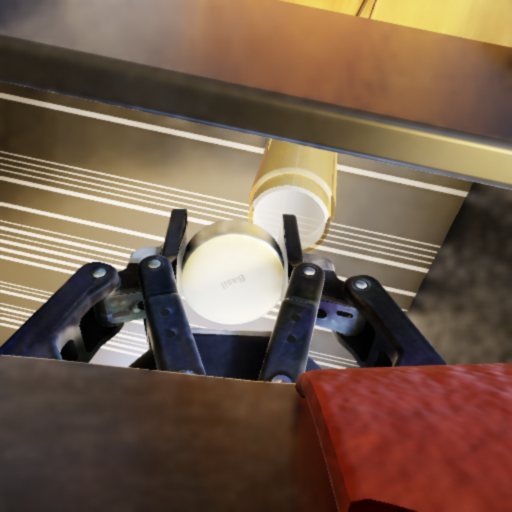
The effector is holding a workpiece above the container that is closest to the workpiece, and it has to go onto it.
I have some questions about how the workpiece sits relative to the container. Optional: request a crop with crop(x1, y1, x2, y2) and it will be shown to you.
crop(110, 10, 410, 310)
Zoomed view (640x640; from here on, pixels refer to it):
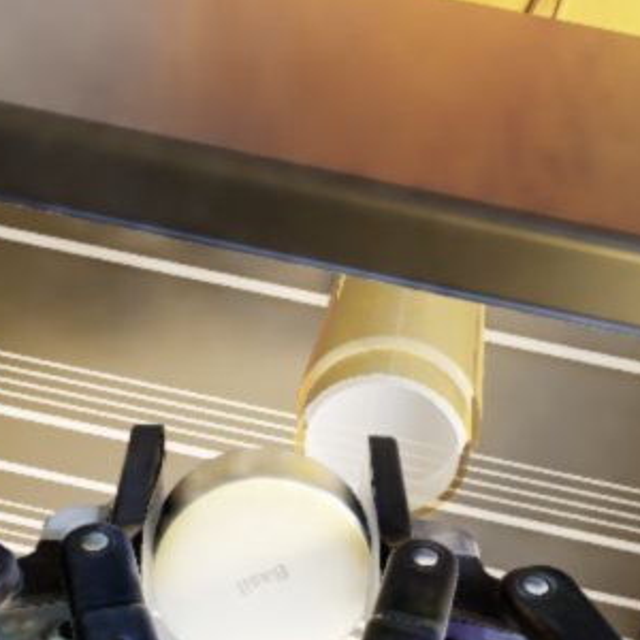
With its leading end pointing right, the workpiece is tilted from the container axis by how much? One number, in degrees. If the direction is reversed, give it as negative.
-10
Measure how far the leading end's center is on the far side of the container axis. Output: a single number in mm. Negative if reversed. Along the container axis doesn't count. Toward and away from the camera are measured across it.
9.3
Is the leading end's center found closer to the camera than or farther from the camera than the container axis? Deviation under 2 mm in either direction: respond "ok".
Farther
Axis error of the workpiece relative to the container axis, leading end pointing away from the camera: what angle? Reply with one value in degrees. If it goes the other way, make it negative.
12
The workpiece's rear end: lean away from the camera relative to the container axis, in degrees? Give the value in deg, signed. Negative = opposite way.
-12
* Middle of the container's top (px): (385, 425)
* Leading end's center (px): (262, 546)
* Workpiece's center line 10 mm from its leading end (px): (262, 571)
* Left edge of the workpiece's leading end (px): (153, 528)
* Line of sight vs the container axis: 32°
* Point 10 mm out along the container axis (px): (381, 448)
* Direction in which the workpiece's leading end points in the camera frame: [-0.05, -0.46, 0.89]
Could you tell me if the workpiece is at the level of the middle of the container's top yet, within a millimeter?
No
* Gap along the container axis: 41.9 mm
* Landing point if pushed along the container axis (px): (296, 437)
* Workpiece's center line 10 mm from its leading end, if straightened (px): (252, 577)
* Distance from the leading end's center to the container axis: 21.8 mm
